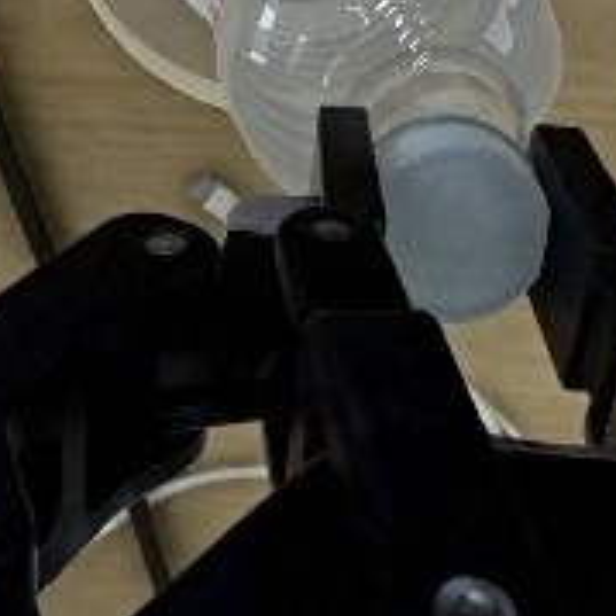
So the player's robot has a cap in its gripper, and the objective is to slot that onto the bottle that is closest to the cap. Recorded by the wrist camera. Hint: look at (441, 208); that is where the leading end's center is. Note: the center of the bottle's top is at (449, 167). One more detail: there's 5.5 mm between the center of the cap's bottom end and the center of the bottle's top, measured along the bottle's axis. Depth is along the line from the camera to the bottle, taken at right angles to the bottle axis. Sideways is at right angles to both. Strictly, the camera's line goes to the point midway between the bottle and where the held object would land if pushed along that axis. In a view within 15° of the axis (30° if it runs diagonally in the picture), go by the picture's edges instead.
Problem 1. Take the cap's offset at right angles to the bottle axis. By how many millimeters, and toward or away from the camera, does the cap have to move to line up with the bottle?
2.4 mm toward the camera.
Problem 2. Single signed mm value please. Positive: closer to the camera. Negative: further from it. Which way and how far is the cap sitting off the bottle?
-2.4
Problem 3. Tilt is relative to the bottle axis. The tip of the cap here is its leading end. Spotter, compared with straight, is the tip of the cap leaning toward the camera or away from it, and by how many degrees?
Away from the camera, 10°
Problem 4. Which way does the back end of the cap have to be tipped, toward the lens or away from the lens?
Away from the lens
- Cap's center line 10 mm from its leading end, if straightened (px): (458, 242)
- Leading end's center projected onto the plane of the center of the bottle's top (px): (432, 192)
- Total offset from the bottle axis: 4.6 mm
